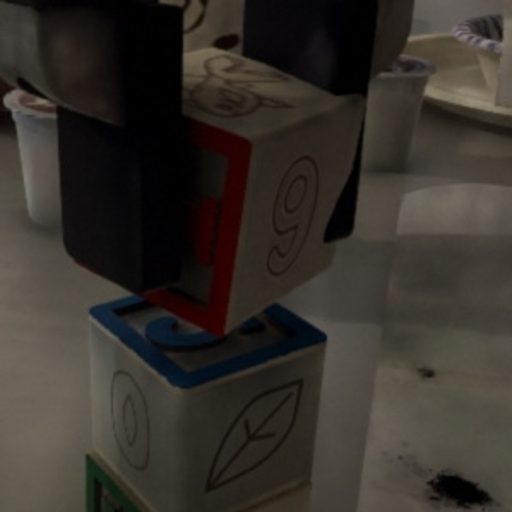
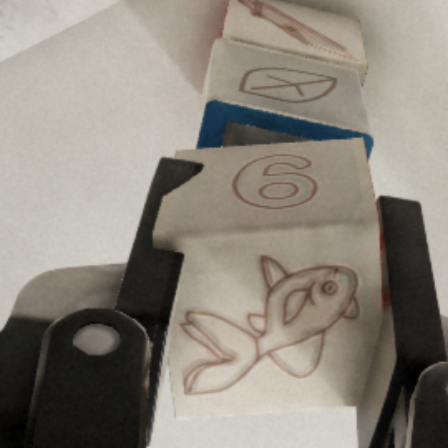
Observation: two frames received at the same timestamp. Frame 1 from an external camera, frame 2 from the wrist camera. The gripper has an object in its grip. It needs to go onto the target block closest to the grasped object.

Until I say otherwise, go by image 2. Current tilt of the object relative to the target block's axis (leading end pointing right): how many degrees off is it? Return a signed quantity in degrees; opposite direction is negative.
+0.4
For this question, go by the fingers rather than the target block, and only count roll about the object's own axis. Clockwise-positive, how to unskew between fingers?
+14.5°
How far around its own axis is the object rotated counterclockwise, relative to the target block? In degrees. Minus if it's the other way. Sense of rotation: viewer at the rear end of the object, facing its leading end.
+17.9
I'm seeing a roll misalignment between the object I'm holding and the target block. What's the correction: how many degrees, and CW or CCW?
17.9° CW
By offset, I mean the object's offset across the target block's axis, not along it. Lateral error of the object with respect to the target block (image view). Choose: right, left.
Right
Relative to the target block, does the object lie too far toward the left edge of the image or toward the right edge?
It lies too far toward the right edge.
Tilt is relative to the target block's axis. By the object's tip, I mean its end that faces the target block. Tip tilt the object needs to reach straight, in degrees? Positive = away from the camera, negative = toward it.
-5.3°
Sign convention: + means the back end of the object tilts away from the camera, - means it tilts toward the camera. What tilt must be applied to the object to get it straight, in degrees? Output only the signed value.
+5.3
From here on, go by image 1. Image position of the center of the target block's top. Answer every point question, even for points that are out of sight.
[206, 321]
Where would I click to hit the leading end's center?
[204, 266]
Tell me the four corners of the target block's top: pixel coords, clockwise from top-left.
[84, 306], [227, 268], [332, 336], [179, 388]
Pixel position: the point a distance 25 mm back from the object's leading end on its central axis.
[223, 117]
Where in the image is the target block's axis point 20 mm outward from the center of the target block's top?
[211, 209]
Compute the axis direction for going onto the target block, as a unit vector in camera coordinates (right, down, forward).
[-0.04, 0.88, 0.47]
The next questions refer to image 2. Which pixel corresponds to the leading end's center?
[276, 224]
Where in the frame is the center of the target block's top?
[272, 191]
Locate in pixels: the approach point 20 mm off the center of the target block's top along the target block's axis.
[271, 256]
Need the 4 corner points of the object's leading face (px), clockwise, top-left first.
[176, 147], [362, 135], [370, 295], [195, 307]
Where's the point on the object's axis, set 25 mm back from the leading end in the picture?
[275, 306]
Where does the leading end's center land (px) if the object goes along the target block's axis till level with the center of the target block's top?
[277, 192]
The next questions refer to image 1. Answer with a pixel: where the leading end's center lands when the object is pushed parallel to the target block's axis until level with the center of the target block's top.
[202, 322]
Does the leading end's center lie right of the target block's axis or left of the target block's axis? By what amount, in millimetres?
Left, 1 mm
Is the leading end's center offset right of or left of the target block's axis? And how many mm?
Left, 1 mm
